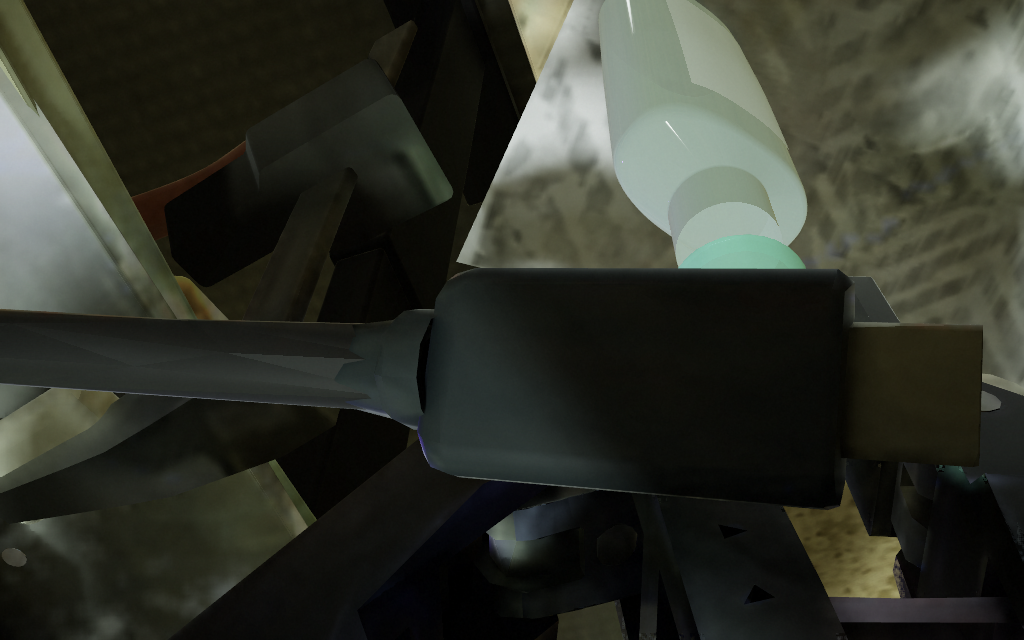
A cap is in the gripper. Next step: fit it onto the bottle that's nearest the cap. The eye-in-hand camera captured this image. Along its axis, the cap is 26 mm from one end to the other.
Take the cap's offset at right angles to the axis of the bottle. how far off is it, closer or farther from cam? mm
farther, 2.9 mm

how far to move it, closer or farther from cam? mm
closer, 2.9 mm
